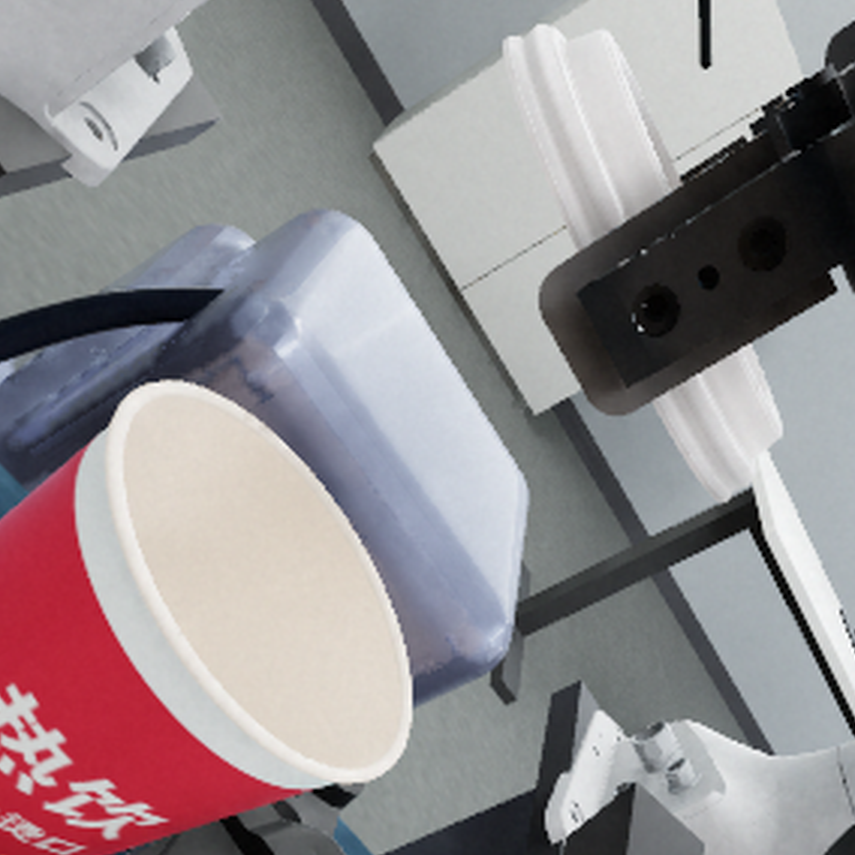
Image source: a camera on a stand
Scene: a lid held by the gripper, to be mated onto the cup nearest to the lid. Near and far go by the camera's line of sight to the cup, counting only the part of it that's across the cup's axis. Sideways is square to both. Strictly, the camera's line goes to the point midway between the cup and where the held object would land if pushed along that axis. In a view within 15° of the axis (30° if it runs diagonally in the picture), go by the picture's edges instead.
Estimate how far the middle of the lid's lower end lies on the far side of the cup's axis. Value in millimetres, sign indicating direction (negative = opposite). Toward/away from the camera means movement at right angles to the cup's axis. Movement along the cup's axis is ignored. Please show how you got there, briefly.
Leading end at (626, 287), cup at (287, 582)
Gap along the axis ≈ 76.3 mm
Pushed straight on, it lands at (290, 482)
Its miss has a component of 55.3 px away from the camera
Scale that way ≈ 2.34 px/mm
Offset = 55.3 / 2.34 = 23.6 mm
Final answer: 23.6

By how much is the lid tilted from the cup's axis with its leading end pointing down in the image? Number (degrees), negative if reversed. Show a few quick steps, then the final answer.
Leading end at (626, 287)
10 mm back along its center line: (677, 258)
If it were straight, that would be at (677, 258)
The difference has a component of 0.3 px down in the image
At about 6.15 px/mm, that's 0.3 / 6.15 = 0.0 mm
Its tail end leans asin(0.0 / 10) = 0° that way
Final answer: 0
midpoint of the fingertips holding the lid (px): (575, 327)
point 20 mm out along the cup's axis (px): (374, 534)
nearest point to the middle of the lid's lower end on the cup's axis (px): (653, 383)
